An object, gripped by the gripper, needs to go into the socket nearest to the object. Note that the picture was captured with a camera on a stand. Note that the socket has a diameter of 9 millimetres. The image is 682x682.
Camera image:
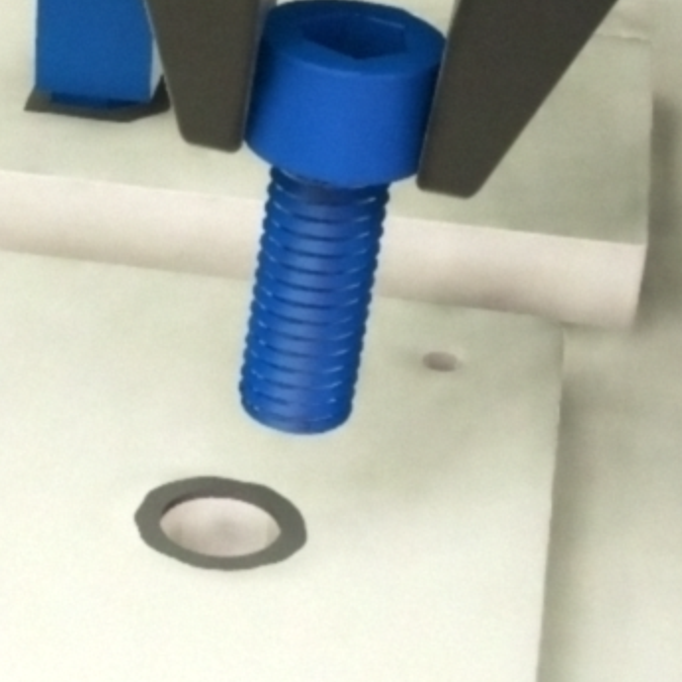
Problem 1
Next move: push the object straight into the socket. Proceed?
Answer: No. Swing the object's back end 3° left, pivoting on its lower end. Shift the object 4.6 mm left and 3.8 mm to the far side. Then push it straight in.
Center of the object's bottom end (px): (294, 404)
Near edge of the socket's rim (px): (216, 556)
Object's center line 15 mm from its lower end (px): (324, 213)
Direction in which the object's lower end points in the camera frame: [-0.09, 0.82, 0.56]
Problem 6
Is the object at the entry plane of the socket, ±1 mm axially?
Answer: No
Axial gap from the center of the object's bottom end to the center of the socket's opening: 13.0 mm
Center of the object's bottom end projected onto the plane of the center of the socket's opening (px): (280, 555)
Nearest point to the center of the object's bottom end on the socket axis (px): (231, 372)
